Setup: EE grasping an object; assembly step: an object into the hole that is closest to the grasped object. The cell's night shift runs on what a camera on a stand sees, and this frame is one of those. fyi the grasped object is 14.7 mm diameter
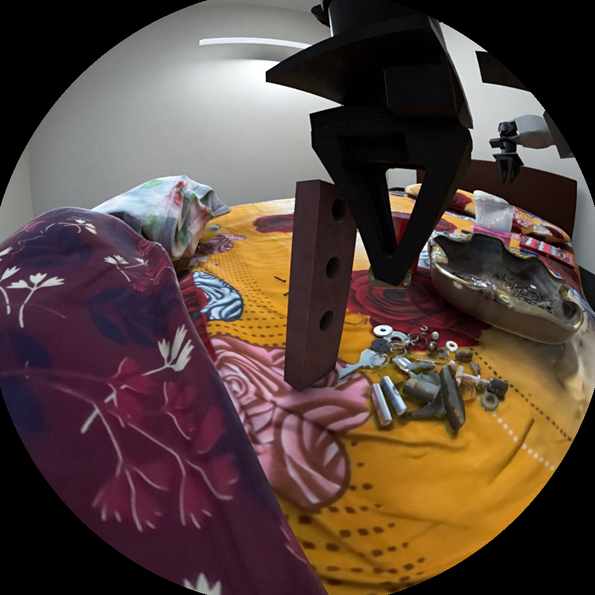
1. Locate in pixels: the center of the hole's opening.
(333, 268)

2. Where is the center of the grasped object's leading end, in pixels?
(374, 275)

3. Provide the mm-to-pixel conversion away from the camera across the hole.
0.9

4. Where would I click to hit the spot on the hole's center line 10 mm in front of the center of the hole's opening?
(346, 271)

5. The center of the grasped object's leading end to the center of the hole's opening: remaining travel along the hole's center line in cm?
3.02 cm

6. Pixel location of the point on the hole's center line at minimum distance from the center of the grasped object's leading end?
(374, 279)

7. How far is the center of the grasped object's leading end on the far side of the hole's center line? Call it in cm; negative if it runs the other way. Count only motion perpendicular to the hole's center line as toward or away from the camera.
-0.07

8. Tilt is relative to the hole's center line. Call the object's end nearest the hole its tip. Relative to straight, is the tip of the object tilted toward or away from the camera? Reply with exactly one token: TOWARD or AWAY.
AWAY

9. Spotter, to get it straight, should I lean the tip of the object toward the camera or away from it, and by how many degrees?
Toward the camera, 6.6°

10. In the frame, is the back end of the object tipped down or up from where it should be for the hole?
up

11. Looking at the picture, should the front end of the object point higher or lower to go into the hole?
higher

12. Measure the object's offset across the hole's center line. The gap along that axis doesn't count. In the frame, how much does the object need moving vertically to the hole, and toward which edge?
2.6 mm, toward the bottom edge
